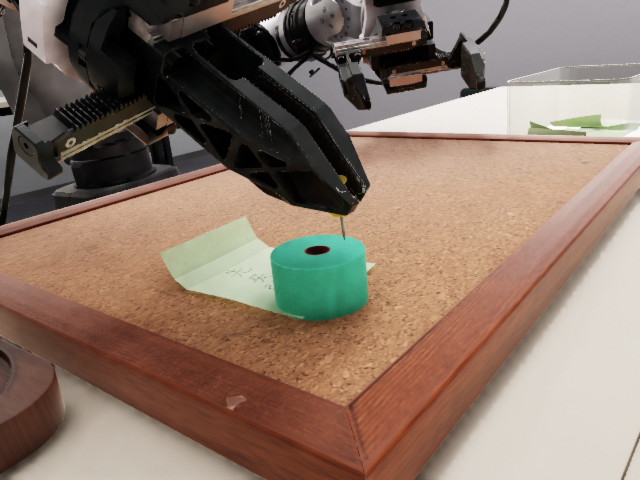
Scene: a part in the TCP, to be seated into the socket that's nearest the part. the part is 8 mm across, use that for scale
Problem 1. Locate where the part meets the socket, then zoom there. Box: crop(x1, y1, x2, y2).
crop(300, 160, 440, 300)
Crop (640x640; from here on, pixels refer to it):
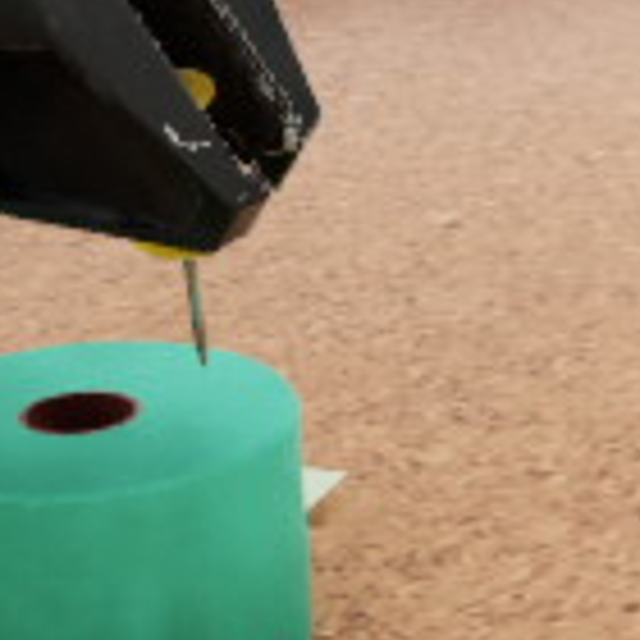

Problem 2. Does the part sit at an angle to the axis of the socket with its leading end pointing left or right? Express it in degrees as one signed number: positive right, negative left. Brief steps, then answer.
Leading end at (204, 367)
10 mm back along its center line: (188, 251)
If it were straight, that would be at (194, 242)
The difference has a component of 7.7 px left
At about 13.36 px/mm, that's 7.7 / 13.36 = 0.6 mm
Its top leans asin(0.6 / 10) = 3° that way, so its leading end points right
Final answer: 3

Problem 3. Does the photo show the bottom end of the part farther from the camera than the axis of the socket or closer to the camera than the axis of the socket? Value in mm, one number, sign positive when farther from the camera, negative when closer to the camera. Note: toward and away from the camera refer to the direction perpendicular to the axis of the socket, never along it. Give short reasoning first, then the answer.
Leading end at (204, 367), socket at (79, 412)
Gap along the axis ≈ 3.4 mm
Pushed straight in, it lands at (207, 408)
Its miss has a component of 7.6 px closer to the camera
Scale that way ≈ 4.53 px/mm
Offset = 7.6 / 4.53 = 1.7 mm
Final answer: -1.7

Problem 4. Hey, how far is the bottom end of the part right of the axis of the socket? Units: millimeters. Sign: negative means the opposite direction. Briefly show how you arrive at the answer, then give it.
Leading end at (204, 367), socket at (79, 412)
Gap along the axis ≈ 3.4 mm
Pushed straight in, it lands at (207, 408)
Its miss has a component of 128.0 px right
Scale that way ≈ 12.94 px/mm
Offset = 128.0 / 12.94 = 9.9 mm
Final answer: 9.9

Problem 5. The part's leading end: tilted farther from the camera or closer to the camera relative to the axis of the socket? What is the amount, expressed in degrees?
Farther, 10°

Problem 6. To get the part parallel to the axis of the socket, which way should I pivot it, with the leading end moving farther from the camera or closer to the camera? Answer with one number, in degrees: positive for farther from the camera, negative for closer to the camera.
-10
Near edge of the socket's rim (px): (79, 432)
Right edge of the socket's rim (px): (134, 407)
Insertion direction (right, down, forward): [0.09, 0.94, 0.33]
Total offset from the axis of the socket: 10.0 mm
